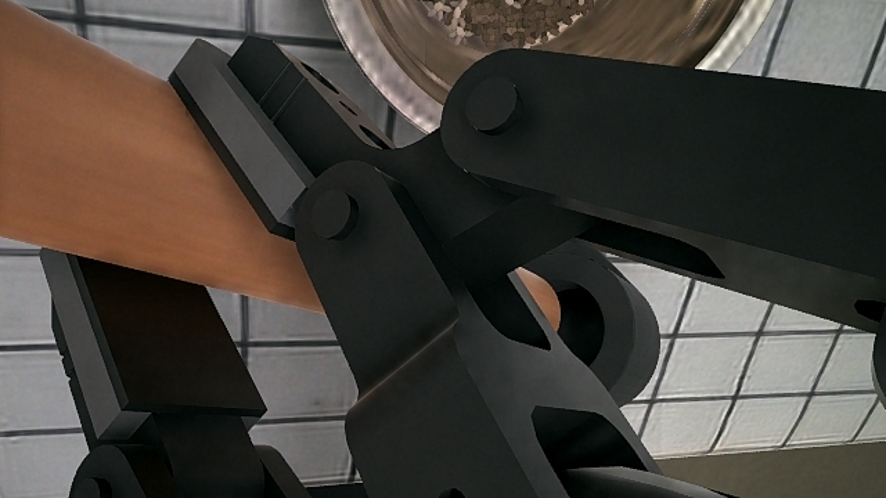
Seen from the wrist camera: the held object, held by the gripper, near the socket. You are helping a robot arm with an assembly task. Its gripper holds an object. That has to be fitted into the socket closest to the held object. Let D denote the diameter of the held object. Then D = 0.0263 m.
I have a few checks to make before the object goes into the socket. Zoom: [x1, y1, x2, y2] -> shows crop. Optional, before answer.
[400, 220, 660, 480]
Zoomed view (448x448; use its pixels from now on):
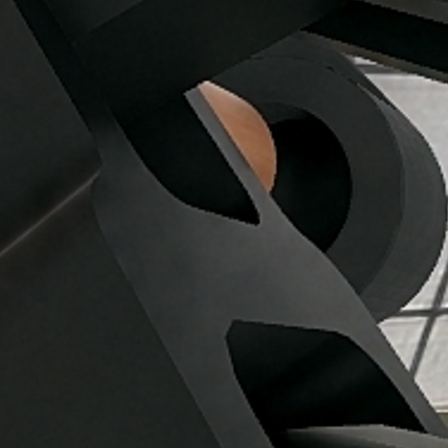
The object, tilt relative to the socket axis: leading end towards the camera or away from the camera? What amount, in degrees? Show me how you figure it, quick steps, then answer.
If it were straight, the object would be seen about 26° from end-on
It's seen about 26° from end-on
Its back end leans 26 - 26 = 0°
=> 0°
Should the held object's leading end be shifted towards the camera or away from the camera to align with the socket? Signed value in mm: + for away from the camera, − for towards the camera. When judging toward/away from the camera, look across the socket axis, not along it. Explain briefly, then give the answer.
Leading end at (208, 166), socket at (266, 188)
Gap along the axis ≈ 8.1 mm
Pushed straight in, it lands at (227, 173)
Its miss has a component of 41.4 px away from the camera
Scale that way ≈ 5.18 px/mm
Offset = 41.4 / 5.18 = 8.0 mm
=> -8.0
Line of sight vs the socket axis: 23°
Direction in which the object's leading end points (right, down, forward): [0.52, 0.24, 0.82]
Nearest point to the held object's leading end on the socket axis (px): (248, 182)
